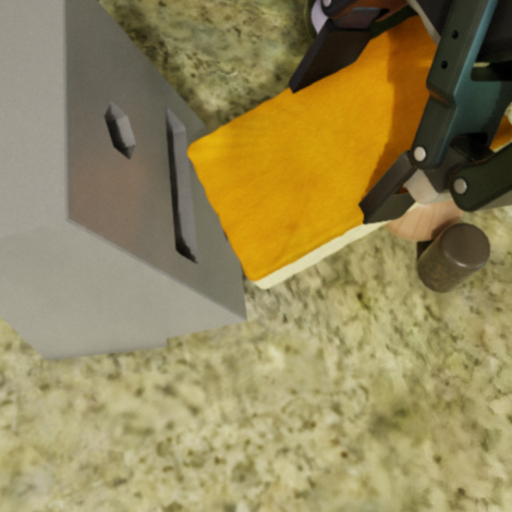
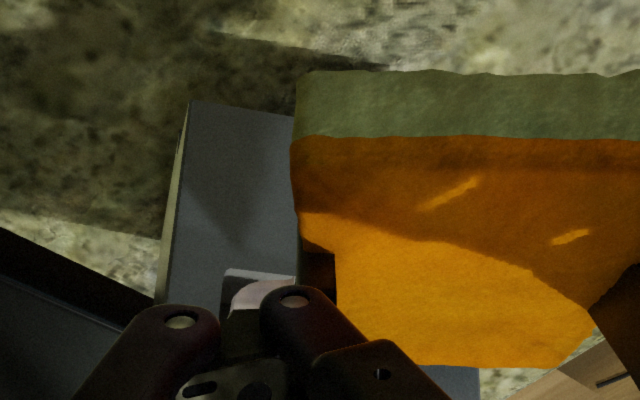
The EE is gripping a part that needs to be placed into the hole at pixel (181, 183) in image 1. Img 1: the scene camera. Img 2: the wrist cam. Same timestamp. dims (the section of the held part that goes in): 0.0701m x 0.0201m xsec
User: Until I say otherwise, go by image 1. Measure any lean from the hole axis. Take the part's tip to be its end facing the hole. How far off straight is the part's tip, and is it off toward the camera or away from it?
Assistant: 11°, toward the camera
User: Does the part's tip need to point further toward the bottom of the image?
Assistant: No
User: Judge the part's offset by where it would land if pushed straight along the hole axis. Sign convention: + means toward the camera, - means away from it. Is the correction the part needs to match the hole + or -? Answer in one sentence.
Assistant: The correction is -.
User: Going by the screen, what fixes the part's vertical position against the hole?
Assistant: Bring it higher
